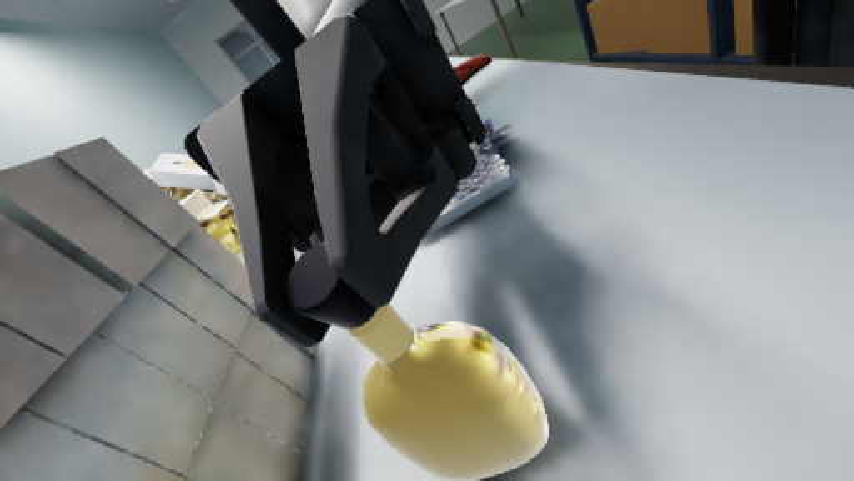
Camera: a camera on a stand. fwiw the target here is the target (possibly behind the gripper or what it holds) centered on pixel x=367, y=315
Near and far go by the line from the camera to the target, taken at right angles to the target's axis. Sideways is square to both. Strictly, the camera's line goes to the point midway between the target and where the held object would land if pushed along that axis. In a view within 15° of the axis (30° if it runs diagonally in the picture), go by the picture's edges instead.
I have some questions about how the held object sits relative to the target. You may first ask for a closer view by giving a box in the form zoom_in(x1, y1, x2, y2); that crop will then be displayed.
zoom_in(270, 180, 440, 350)
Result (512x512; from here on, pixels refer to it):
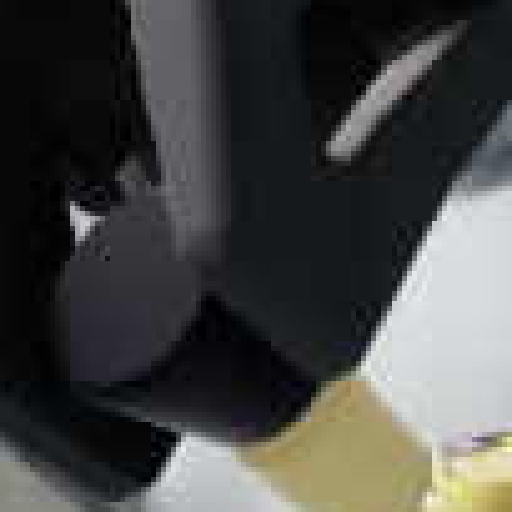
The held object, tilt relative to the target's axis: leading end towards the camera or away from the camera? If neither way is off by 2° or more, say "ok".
Away
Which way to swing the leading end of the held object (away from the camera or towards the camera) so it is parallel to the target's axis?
Towards
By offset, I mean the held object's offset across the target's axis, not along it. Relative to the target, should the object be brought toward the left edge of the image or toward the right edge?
It should be brought toward the left edge.
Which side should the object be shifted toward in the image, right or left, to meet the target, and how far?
Left, 1.2 mm
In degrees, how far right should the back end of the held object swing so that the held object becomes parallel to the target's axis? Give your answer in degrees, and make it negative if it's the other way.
12.9
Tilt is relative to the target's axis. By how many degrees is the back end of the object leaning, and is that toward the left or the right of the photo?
12.9°, toward the left.
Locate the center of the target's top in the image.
[293, 406]
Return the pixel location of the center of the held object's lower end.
[258, 347]
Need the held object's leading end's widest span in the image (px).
208 px
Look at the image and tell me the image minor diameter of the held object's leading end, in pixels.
151 px
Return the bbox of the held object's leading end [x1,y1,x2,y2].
[178, 255, 343, 447]
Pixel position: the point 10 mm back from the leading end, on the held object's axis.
[170, 304]
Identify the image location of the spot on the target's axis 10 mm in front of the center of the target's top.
[213, 326]
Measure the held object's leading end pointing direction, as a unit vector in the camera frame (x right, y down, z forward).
[0.43, 0.42, 0.80]
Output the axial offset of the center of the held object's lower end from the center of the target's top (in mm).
6.7 mm
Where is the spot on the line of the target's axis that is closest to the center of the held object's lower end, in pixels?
[241, 354]
